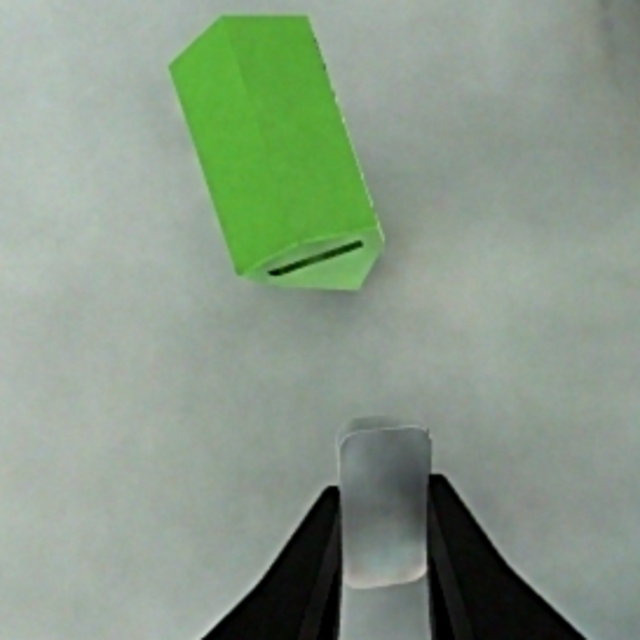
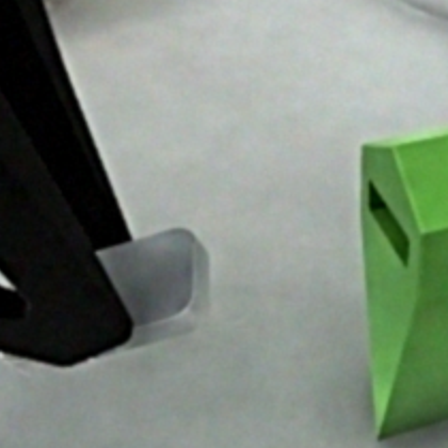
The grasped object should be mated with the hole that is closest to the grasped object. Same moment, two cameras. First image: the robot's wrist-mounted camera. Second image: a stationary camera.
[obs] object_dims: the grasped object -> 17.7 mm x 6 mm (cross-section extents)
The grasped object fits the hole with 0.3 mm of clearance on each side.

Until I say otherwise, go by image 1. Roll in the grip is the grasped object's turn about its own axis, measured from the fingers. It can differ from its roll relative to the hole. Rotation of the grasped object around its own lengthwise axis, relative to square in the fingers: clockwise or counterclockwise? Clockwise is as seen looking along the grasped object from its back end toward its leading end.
Clockwise
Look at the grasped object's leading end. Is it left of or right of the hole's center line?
Right
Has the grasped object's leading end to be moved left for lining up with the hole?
Yes
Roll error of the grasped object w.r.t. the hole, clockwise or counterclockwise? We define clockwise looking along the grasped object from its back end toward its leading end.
Clockwise
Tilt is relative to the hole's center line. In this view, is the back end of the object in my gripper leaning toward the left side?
Yes
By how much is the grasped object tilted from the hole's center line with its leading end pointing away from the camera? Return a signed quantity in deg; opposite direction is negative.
-23.7
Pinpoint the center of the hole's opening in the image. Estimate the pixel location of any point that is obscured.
(316, 259)
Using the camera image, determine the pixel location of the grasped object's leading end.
(383, 421)
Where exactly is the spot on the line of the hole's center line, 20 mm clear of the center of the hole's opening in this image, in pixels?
(350, 359)
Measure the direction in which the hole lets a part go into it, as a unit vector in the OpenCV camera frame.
[-0.32, -0.95, 0.04]
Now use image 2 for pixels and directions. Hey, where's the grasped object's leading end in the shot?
(203, 274)
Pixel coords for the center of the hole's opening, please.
(387, 223)
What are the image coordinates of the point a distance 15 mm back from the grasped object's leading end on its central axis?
(121, 297)
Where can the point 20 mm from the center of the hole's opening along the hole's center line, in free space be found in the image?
(276, 248)
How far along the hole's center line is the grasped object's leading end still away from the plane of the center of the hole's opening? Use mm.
33.0 mm
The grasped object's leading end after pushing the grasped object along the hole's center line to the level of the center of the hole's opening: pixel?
(392, 230)
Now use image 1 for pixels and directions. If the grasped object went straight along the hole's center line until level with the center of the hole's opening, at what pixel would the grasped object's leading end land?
(327, 255)
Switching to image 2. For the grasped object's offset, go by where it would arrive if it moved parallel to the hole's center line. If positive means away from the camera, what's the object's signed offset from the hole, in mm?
-1.8 mm
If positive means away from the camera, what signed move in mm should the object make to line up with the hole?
+1.8 mm
